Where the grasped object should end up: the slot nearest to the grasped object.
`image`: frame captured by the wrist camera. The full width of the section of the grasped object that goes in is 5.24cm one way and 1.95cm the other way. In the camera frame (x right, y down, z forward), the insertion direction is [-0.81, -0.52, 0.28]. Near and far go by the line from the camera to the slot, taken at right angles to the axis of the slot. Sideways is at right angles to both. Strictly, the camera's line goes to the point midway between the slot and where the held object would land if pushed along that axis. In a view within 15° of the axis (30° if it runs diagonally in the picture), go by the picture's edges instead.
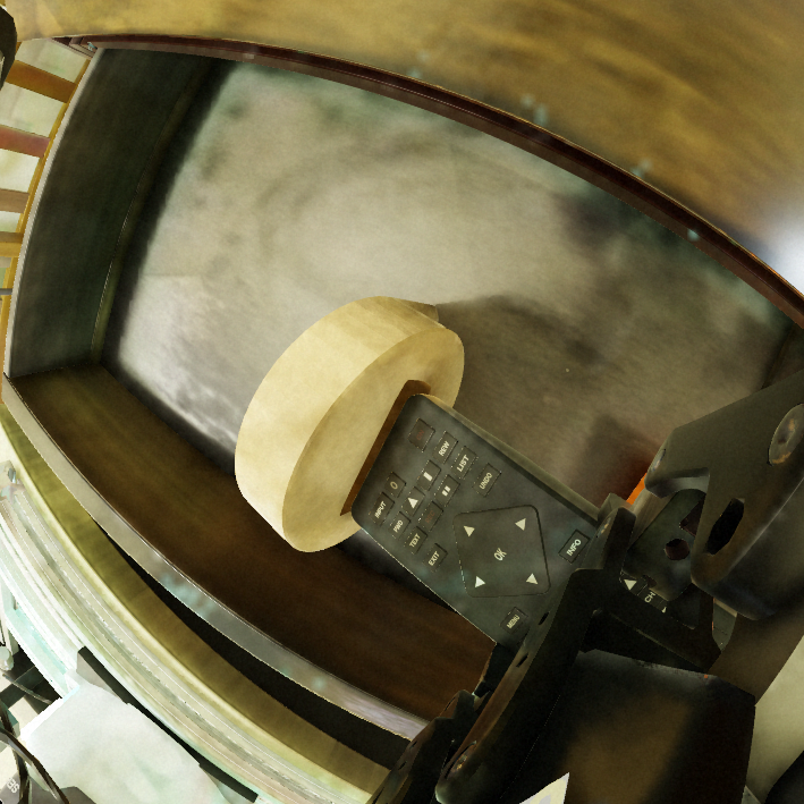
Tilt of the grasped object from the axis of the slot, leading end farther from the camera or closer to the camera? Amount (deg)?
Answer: farther, 5 degrees

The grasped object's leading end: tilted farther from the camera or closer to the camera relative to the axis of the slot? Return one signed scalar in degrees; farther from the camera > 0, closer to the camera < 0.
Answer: 5

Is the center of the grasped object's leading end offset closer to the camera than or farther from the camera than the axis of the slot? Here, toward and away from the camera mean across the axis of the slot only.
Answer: farther

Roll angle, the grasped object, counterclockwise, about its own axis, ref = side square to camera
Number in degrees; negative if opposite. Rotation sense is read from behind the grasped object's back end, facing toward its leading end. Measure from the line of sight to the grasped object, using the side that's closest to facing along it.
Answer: 25

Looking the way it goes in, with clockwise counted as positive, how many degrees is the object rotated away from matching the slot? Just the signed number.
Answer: +2

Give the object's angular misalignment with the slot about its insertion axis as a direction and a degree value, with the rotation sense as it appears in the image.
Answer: clockwise 2 deg

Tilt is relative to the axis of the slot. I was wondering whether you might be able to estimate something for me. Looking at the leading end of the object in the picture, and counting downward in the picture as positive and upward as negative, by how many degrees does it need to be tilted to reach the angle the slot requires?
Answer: +3°

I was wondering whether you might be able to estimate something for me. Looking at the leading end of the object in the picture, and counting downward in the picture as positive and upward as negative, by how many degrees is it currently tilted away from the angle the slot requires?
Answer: -3°
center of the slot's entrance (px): [385, 449]
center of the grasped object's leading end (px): [390, 452]
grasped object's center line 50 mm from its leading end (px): [503, 542]
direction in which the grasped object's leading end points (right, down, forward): [-0.77, -0.53, 0.37]
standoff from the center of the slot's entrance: 1.2 mm
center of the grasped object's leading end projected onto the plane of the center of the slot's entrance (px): [388, 450]
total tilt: 5 degrees
